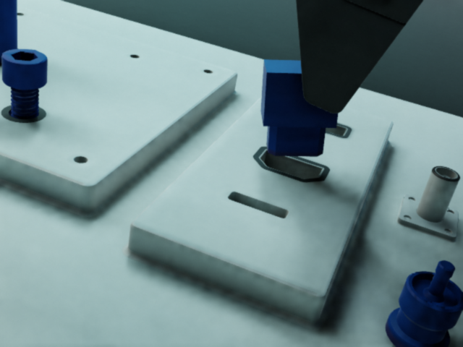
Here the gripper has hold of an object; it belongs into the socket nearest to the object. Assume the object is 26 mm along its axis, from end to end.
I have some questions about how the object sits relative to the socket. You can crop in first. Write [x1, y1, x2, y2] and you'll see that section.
[180, 70, 370, 260]
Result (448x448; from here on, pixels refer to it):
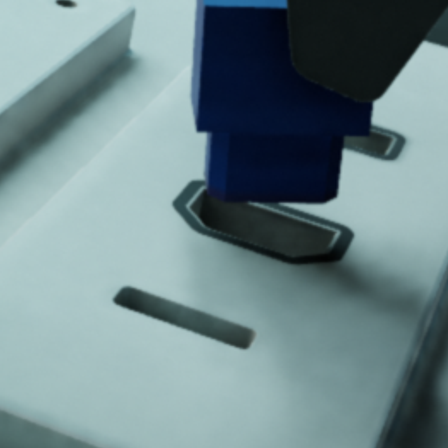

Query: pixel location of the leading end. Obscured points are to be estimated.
[270, 189]

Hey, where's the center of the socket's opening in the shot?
[260, 224]

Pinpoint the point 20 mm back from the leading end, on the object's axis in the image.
[284, 41]

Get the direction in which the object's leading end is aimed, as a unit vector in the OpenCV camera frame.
[-0.03, 0.89, 0.46]

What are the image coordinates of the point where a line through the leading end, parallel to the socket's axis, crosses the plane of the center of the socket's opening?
[261, 225]

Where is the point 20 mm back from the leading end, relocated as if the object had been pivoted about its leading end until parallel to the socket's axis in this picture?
[306, 45]

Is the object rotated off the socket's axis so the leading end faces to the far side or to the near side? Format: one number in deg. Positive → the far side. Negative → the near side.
-1

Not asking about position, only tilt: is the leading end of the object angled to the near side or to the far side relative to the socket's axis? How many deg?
Near side, 1°

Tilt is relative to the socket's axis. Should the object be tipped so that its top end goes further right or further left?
right

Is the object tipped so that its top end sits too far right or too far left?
left
